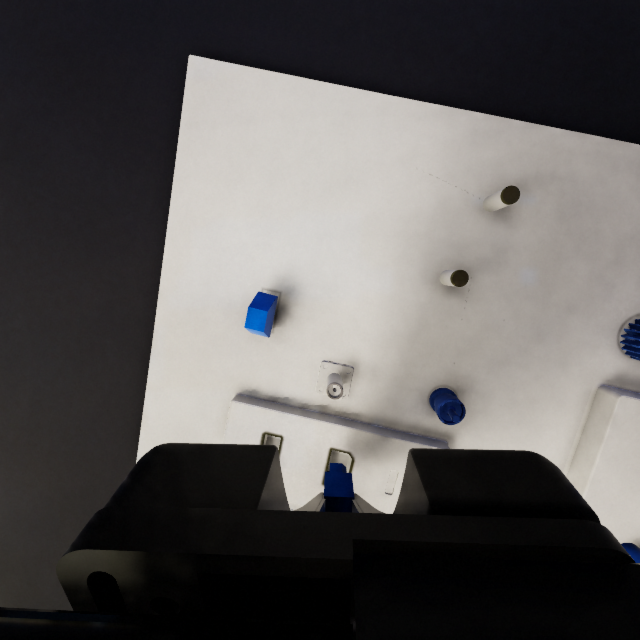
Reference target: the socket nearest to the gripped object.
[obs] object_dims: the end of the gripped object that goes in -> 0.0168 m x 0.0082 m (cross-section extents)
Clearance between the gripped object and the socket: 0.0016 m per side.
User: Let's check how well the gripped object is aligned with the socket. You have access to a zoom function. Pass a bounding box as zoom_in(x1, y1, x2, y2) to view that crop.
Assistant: zoom_in(260, 410, 400, 550)
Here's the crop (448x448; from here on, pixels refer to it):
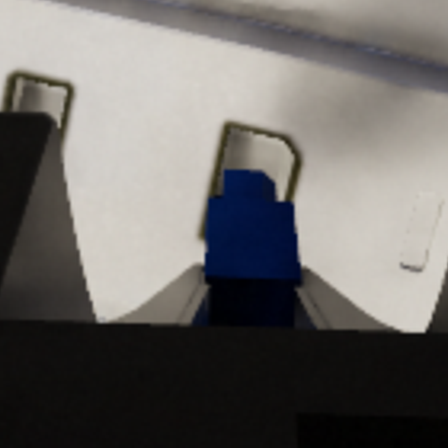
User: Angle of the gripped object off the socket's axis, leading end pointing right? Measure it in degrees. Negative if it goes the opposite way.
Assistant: -1
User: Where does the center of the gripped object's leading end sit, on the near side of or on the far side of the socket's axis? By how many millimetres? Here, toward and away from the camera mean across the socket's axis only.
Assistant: near side, 4.7 mm
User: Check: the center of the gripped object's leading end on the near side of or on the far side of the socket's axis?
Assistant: near side
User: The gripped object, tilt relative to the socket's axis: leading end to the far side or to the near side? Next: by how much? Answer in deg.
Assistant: 0 deg
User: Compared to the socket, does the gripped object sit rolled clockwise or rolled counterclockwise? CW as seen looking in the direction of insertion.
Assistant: counterclockwise
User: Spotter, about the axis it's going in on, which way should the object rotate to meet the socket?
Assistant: Clockwise
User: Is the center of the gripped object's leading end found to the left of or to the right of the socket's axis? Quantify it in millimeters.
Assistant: left, 0.3 mm
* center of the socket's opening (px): (251, 190)
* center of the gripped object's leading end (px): (249, 220)
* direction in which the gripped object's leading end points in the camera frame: [0.04, -0.16, 0.99]
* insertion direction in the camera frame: [0.06, -0.15, 0.99]
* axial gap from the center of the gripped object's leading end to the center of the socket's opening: 14.6 mm
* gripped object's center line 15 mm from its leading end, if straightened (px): (248, 290)
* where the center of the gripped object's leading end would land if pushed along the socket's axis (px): (249, 163)
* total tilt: 1 deg
